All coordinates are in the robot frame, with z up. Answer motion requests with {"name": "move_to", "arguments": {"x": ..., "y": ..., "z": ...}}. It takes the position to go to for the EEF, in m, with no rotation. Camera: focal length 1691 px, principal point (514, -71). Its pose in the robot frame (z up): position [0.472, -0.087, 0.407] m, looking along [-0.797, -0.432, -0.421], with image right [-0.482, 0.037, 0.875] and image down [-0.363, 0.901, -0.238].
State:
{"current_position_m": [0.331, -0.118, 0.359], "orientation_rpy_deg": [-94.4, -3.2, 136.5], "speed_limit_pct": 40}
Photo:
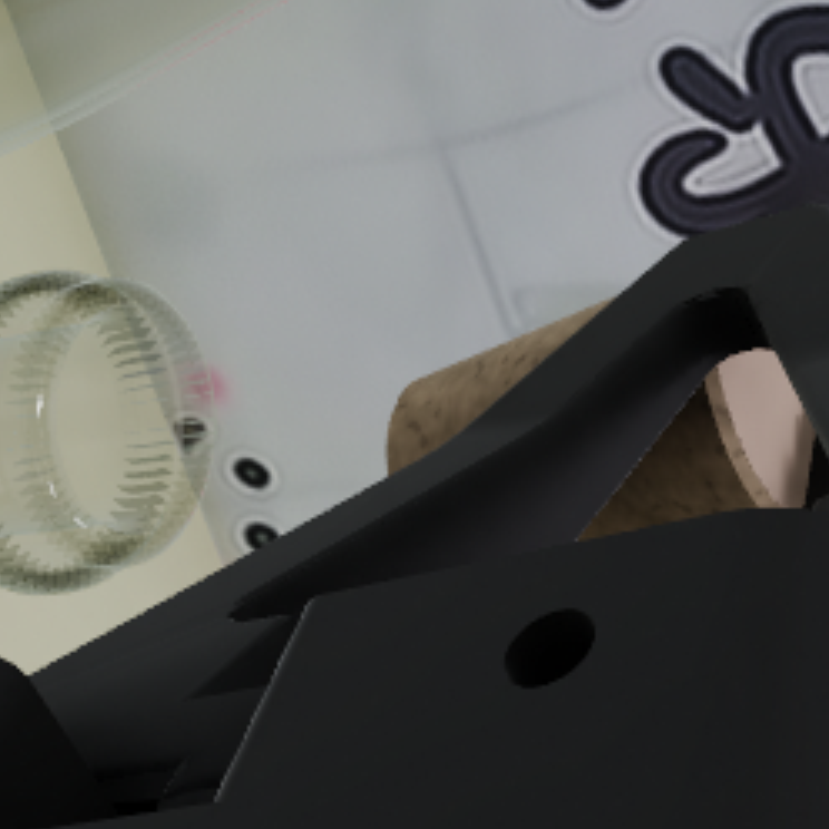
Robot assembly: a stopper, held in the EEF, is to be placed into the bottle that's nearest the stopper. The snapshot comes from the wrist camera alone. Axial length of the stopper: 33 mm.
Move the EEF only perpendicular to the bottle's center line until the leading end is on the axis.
{"name": "move_to", "arguments": {"x": 0.333, "y": -0.127, "z": 0.359}}

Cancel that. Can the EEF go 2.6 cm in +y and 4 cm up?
{"name": "move_to", "arguments": {"x": 0.331, "y": -0.092, "z": 0.399}}
